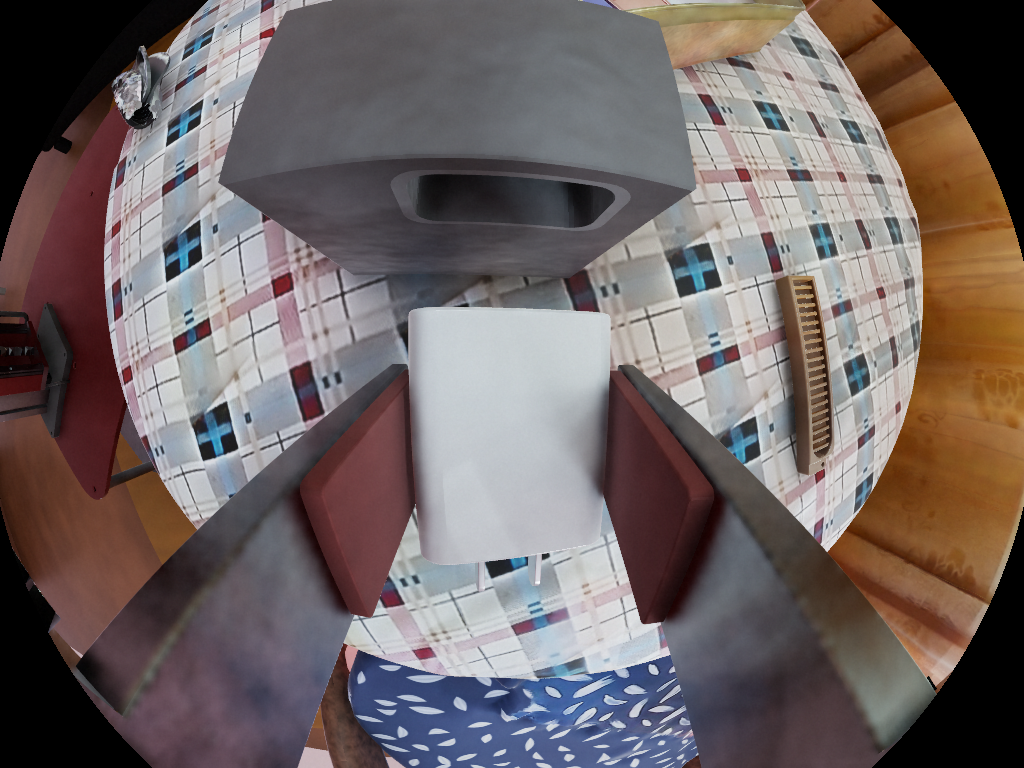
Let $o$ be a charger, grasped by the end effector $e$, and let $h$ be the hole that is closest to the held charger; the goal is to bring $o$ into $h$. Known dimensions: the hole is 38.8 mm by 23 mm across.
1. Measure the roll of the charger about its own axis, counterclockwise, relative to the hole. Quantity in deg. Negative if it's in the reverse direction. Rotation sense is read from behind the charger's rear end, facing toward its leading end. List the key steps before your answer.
Across its leading end, its midline runs from [409, 313] to [594, 317]
Matched to the hole, that would run from [410, 314] to [599, 316]
So it's rolled about 7° clockwise
Answer: -7
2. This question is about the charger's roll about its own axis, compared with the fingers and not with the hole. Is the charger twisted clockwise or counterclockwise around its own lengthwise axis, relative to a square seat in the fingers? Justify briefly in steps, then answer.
Across its leading end, its midline runs from [409, 313] to [594, 317]
Square in the fingers, that would run from [413, 315] to [602, 315]
So it's rolled about 16° clockwise
Answer: Clockwise
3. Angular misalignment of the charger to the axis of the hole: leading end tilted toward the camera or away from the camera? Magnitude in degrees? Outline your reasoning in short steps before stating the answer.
If it were straight, the charger would be seen about 84° from end-on
It's seen about 84° from end-on
Its rear end leans 84 - 84 = 0°
Answer: 0 deg
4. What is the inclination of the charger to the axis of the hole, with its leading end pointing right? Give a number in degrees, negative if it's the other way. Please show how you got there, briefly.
Leading end at [507, 313]
50 mm back along its center line: [507, 549]
If it were straight, that would be at [503, 550]
The difference has a component of 3.9 px right
At about 4.57 px/mm, that's 3.9 / 4.57 = 0.9 mm
Its rear end leans asin(0.9 / 50) = 1° that way, so its leading end points left
Answer: -1
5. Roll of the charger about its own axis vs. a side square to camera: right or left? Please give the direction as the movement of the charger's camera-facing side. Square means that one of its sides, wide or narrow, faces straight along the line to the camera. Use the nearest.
Right
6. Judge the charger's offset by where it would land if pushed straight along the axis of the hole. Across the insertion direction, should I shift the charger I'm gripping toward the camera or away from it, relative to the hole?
I should shift it toward the camera.
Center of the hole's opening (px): [509, 203]
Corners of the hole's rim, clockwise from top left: [401, 175], [625, 190], [585, 229], [418, 221]
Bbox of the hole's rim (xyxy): [401, 175, 625, 229]
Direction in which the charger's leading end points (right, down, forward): [0.00, -1.00, -0.09]
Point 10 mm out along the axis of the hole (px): [508, 250]
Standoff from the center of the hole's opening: 22.1 mm
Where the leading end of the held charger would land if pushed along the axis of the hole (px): [509, 208]
